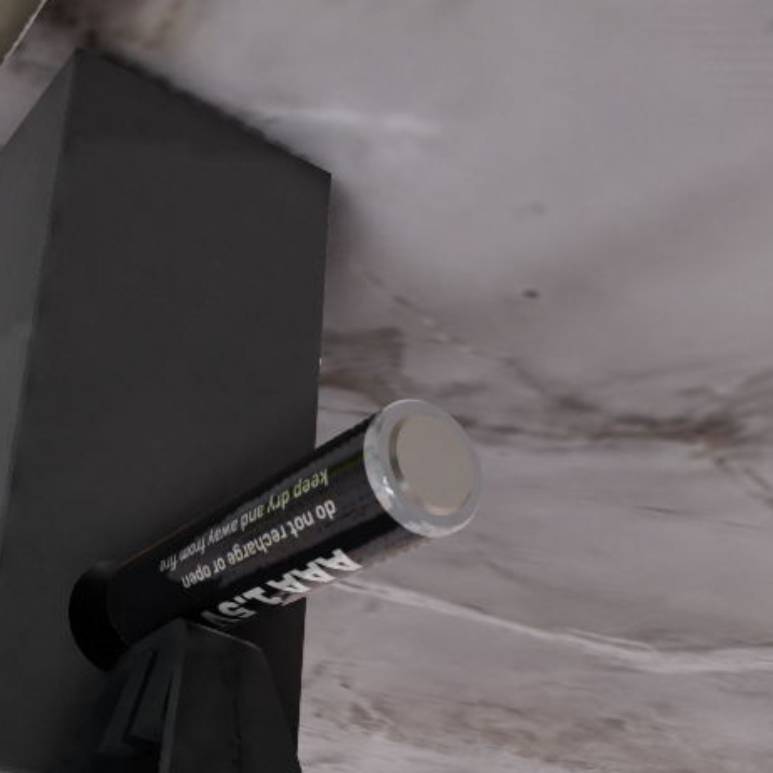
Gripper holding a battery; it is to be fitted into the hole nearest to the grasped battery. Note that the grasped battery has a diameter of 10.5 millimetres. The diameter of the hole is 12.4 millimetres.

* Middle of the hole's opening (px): (123, 618)
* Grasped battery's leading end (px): (144, 609)
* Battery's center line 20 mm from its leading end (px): (250, 555)
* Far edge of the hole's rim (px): (168, 597)
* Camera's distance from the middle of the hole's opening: 12.7 cm
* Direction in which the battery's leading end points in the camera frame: [-0.50, 0.29, 0.82]
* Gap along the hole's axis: 1.8 mm
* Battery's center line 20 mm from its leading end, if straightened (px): (253, 558)
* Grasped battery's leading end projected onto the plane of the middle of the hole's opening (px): (135, 613)
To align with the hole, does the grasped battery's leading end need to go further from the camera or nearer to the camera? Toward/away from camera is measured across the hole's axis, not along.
Nearer
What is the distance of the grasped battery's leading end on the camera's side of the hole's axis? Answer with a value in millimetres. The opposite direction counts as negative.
-1.6
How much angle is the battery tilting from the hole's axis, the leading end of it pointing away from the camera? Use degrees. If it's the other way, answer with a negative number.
0
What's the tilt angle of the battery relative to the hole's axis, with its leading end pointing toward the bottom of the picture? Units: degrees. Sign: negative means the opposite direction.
+1
